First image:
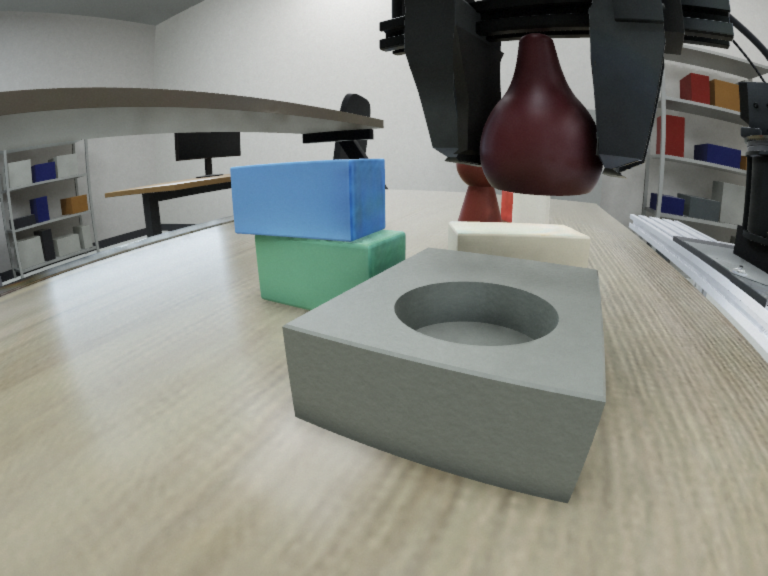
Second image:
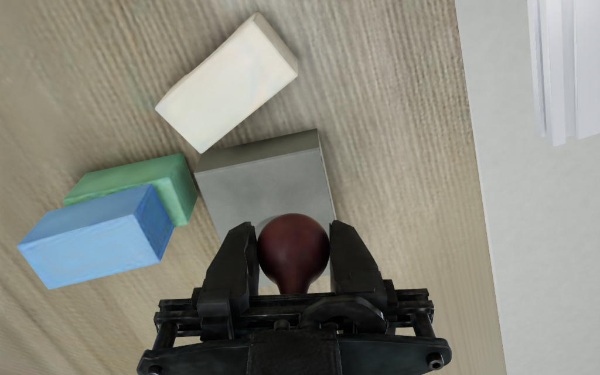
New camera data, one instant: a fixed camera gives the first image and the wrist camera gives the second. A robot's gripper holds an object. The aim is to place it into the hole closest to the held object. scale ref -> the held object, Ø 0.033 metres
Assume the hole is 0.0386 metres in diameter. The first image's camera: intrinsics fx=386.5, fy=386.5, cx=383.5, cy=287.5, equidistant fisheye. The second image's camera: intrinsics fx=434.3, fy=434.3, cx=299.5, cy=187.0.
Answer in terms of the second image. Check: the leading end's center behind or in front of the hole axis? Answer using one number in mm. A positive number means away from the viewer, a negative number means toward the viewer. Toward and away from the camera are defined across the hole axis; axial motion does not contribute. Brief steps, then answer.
The second image: leading end at (293, 235), hole at (284, 243)
The first image: leading end at (541, 185), hole at (477, 307)
Let g be the gap along the axis, d the offset away from the second image's camera, and s the offset to the right in the second image
s ≈ 4.2 mm
In the second image it looks -3.8 mm out along the axis: 0.6 g + 0.8 d - 0.01 s = -3.8
In the first image it looks 33.3 mm out along the axis: 0.93 g - 0.33 d - 0.17 s = 33.3
Solving: g = 27.6 mm, d = -25.4 mm
Final answer: -25.4

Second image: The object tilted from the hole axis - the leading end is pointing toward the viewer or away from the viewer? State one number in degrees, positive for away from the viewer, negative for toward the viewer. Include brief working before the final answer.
Leading end at (293, 235)
30 mm back along its center line: (293, 285)
If it were straight, that would be at (293, 279)
The difference has a component of 6.4 px away from the viewer
At about 1.87 px/mm, that's 6.4 / 1.87 = 3.4 mm
Its rear end leans asin(3.4 / 30) = 7° that way, so its leading end points toward the viewer
Final answer: -7
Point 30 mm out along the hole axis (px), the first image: (483, 176)
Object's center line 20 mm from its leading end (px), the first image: (540, 110)
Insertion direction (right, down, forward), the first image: [0.01, 0.94, 0.33]
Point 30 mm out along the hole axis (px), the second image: (283, 281)
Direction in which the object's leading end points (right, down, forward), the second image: [-0.02, -0.59, 0.81]
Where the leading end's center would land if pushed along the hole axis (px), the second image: (293, 204)
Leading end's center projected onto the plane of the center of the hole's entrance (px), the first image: (533, 284)

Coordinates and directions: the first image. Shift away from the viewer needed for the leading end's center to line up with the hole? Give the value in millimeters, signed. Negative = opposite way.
-22.0

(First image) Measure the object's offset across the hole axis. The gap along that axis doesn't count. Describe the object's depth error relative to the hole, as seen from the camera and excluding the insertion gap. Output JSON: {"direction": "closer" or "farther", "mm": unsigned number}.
{"direction": "farther", "mm": 22.0}
